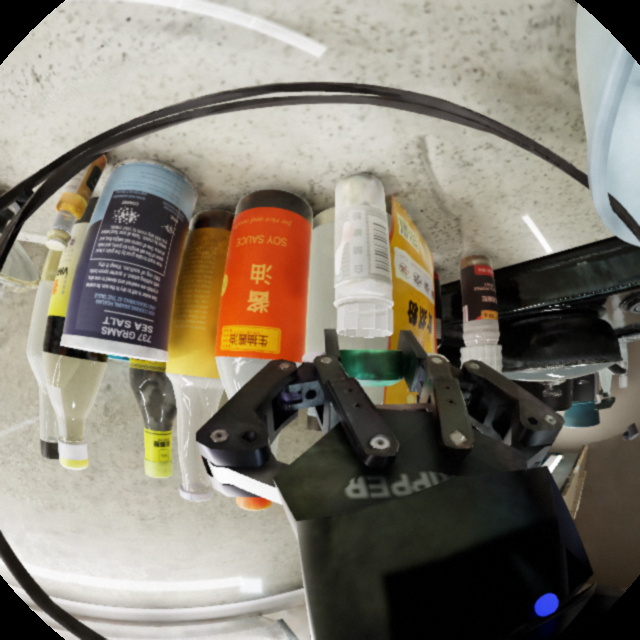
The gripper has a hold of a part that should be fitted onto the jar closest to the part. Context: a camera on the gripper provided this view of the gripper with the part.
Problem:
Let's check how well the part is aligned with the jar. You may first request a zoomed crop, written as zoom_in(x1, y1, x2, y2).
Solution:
zoom_in(320, 300, 440, 420)
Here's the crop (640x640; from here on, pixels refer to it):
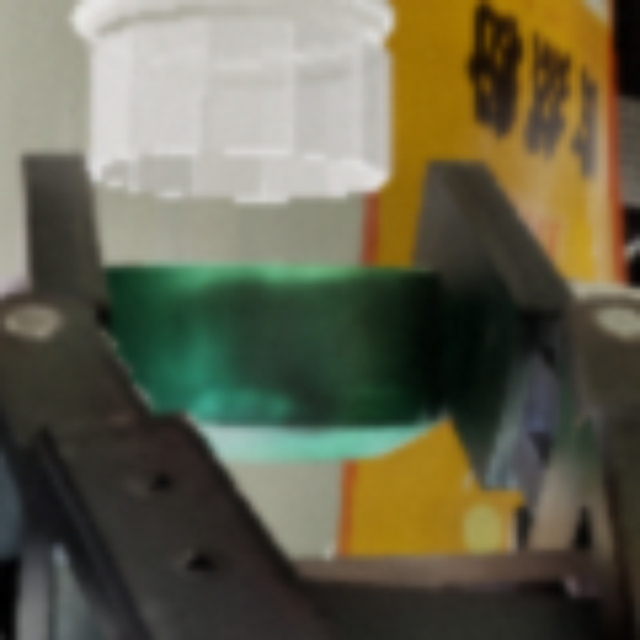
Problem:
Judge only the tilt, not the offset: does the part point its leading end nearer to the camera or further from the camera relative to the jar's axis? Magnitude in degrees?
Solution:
4° nearer
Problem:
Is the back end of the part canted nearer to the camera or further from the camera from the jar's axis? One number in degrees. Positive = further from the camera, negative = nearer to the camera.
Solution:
+4
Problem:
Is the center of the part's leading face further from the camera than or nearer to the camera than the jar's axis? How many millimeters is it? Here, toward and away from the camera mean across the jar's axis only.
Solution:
Unclear from this view: probably between 21 mm nearer and 4 mm nearer. I'd look again from closer, or from another side.
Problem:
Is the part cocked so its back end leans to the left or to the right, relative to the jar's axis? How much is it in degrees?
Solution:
1° right
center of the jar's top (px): (236, 178)
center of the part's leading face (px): (258, 271)
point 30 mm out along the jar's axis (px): (228, 435)
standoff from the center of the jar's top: 12 mm
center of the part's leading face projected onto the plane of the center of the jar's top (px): (260, 164)
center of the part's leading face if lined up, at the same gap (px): (234, 279)
